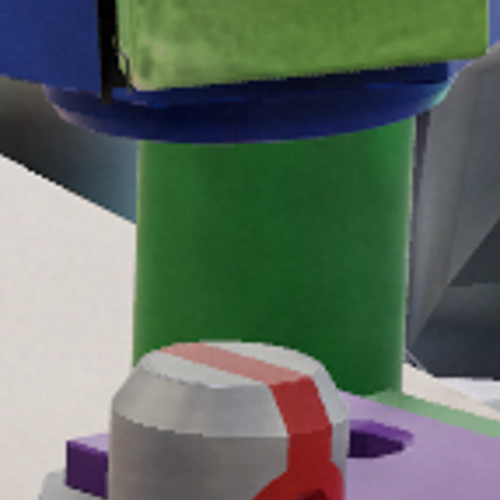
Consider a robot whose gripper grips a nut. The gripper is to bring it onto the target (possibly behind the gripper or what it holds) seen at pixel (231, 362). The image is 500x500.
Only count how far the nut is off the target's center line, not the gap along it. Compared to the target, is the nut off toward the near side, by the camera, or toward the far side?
Toward the far side, 9.2 mm.
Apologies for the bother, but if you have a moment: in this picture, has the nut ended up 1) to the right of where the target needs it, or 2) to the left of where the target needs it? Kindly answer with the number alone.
1
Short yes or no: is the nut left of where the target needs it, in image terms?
No
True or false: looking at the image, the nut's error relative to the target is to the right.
True
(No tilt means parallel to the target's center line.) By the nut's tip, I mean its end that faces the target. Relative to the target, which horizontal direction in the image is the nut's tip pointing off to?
Right
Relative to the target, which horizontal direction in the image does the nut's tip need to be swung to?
Left
